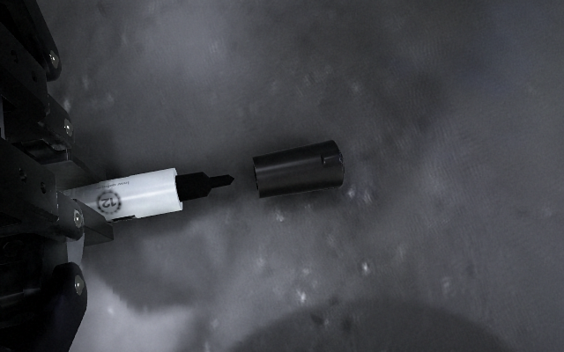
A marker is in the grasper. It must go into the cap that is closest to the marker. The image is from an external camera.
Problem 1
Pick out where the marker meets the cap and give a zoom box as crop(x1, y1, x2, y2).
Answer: crop(120, 100, 280, 260)
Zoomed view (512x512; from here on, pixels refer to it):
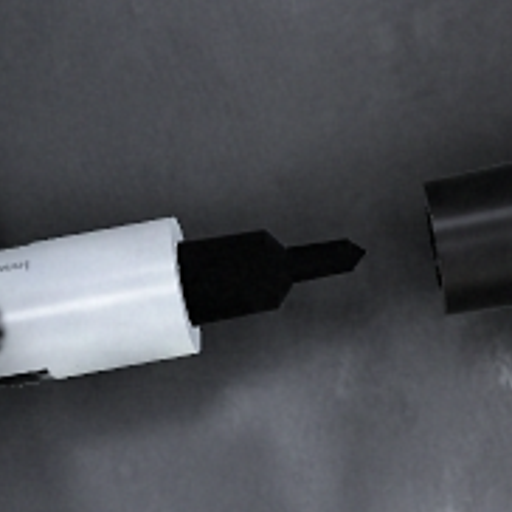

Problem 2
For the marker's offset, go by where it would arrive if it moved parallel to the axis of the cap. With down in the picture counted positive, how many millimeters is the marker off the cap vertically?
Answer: -1.1 mm

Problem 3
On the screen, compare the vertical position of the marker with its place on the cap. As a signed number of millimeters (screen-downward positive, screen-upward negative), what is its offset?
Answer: -1.1 mm

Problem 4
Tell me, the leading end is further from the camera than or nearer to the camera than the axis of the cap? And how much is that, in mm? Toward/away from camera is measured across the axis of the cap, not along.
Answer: Can't tell exactly from this view: somewhere between 27.0 mm nearer and 2.0 mm further. A closer look or another angle would help.

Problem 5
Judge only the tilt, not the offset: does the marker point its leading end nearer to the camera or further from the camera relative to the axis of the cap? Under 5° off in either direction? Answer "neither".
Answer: neither

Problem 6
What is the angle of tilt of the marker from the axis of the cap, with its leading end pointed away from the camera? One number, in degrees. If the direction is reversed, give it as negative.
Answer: +1
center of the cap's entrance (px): (434, 249)
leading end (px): (366, 251)
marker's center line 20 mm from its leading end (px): (194, 283)
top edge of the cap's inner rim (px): (426, 204)
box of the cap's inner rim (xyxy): [425, 205, 442, 293]
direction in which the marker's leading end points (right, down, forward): [0.98, -0.18, 0.11]
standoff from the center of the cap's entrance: 7.8 mm
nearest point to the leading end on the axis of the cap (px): (368, 261)
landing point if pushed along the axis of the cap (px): (432, 239)
